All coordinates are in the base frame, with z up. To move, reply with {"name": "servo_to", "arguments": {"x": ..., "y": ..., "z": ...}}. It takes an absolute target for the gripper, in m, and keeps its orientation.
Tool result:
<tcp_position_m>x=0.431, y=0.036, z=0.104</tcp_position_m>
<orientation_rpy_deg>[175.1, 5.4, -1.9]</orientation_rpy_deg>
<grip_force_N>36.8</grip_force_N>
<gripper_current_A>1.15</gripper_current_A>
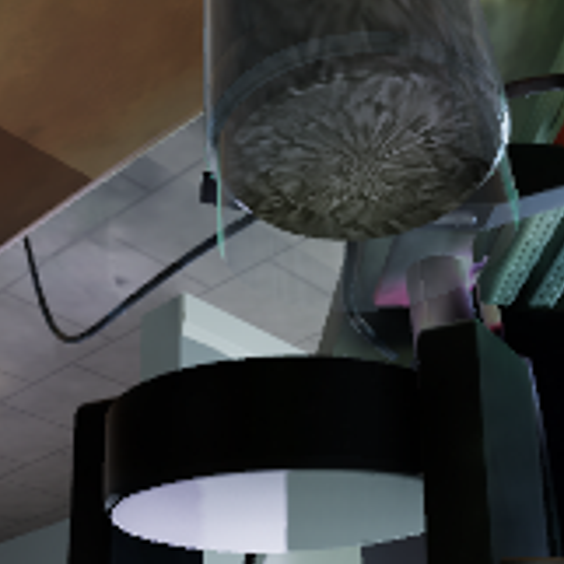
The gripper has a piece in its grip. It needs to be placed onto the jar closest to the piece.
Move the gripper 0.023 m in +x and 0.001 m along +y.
{"name": "servo_to", "arguments": {"x": 0.454, "y": 0.037, "z": 0.104}}

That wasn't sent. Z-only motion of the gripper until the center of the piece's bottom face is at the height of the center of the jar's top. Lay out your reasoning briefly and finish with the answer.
Now at x=0.431, y=0.036, z=0.104
Move by x=0.000, y=0.000, z=-0.035
x: 0.431 + 0.000 = 0.431
y: 0.036 + 0.000 = 0.036
z: 0.104 - 0.035 = 0.069
=> {"name": "servo_to", "arguments": {"x": 0.431, "y": 0.036, "z": 0.069}}
